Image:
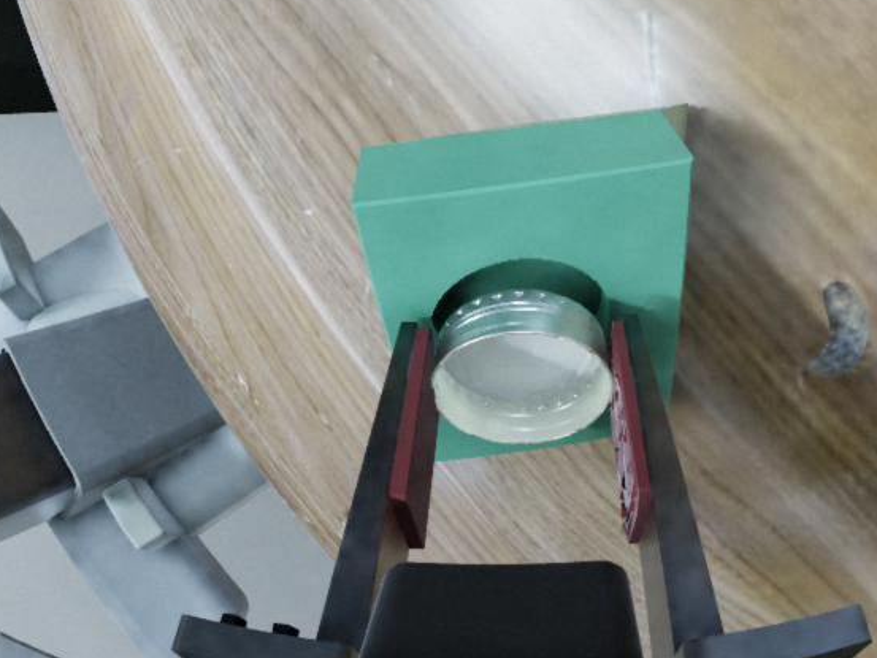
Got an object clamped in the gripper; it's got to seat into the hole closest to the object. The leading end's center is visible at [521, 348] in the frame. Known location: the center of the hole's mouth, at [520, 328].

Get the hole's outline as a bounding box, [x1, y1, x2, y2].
[430, 259, 609, 386]
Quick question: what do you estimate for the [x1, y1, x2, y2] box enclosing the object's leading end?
[437, 286, 604, 399]
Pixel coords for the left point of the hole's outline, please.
[431, 342]
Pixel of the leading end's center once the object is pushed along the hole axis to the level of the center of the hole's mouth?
[519, 340]
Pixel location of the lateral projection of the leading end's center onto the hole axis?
[522, 336]
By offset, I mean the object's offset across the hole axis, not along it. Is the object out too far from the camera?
Yes
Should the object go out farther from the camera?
No
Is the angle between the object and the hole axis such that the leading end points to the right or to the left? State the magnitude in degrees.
7° right
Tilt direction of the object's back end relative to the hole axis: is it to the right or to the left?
left
